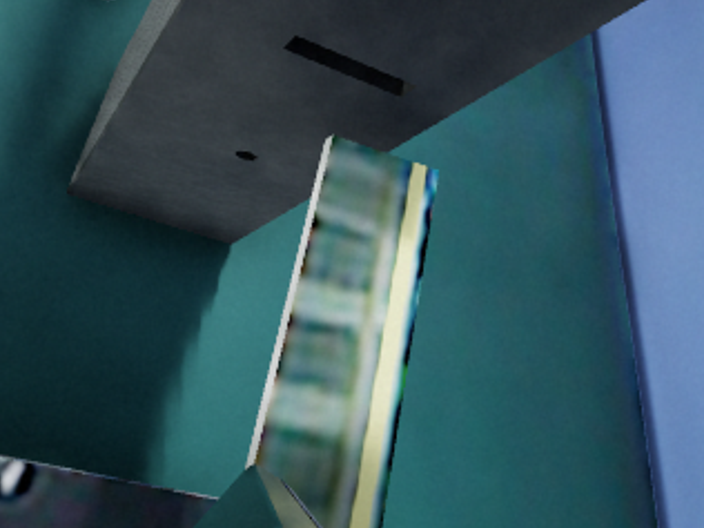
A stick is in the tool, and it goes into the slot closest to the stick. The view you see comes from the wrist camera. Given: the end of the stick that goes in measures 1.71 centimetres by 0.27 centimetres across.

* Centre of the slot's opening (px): [351, 67]
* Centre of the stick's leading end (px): [383, 154]
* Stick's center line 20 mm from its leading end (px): [355, 297]
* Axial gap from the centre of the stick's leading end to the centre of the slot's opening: 8.3 mm
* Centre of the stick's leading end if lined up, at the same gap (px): [339, 120]
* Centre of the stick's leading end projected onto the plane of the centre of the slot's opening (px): [392, 103]
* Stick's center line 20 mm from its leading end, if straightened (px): [358, 296]
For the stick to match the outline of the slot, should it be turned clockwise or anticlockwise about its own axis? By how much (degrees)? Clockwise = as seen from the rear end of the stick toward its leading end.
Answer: 1.6° clockwise
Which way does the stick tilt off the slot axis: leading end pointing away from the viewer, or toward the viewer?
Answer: Toward
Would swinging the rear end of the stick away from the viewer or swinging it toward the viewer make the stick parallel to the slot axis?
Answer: Toward
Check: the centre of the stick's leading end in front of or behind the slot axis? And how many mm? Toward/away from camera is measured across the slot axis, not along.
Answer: 8.3 mm behind
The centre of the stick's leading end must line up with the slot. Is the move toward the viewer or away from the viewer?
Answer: Toward
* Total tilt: 3.0°
